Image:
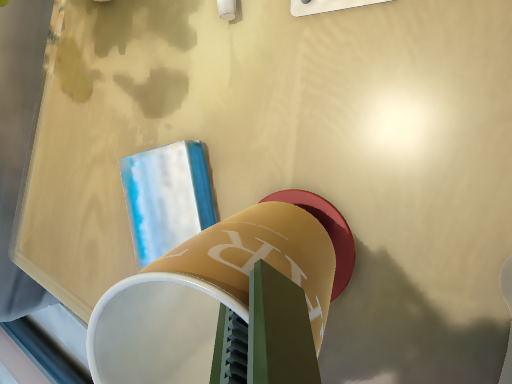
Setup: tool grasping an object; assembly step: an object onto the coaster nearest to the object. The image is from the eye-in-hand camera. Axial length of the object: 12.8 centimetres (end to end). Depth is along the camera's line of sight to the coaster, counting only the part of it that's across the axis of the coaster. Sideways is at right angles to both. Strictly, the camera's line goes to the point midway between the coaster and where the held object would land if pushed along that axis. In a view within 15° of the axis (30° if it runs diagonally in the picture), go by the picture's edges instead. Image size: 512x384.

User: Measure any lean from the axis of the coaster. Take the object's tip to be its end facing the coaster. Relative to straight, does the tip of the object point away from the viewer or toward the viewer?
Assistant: away
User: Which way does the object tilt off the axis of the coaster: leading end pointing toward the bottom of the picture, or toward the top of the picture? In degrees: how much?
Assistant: Up, 12 degrees
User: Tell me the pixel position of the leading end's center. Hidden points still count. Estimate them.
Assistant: [279, 254]
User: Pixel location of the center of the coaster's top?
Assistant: [292, 250]
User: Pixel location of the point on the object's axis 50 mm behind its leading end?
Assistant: [253, 288]
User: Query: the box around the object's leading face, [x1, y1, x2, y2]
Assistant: [229, 201, 335, 304]
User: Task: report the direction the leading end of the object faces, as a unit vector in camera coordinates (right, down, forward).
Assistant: [0.34, -0.23, 0.91]
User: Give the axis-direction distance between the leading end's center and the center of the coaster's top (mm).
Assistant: 20.2 mm
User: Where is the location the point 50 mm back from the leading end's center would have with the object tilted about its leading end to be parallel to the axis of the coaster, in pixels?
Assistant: [242, 272]
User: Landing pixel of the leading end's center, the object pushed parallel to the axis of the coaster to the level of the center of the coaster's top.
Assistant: [291, 248]
